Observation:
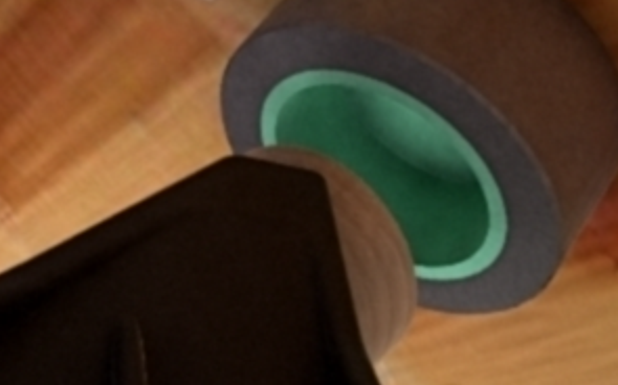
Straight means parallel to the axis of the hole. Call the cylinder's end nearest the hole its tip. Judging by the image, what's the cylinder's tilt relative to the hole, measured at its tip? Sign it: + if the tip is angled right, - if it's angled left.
10°
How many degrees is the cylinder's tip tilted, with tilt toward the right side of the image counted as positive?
10°
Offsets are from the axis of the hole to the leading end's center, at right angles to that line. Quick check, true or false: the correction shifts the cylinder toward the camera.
False
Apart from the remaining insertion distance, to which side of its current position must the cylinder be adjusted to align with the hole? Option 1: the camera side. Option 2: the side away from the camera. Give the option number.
2
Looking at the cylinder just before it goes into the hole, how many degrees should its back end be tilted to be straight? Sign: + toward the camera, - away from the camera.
-13°
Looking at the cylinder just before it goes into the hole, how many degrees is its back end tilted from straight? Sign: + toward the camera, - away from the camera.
+13°
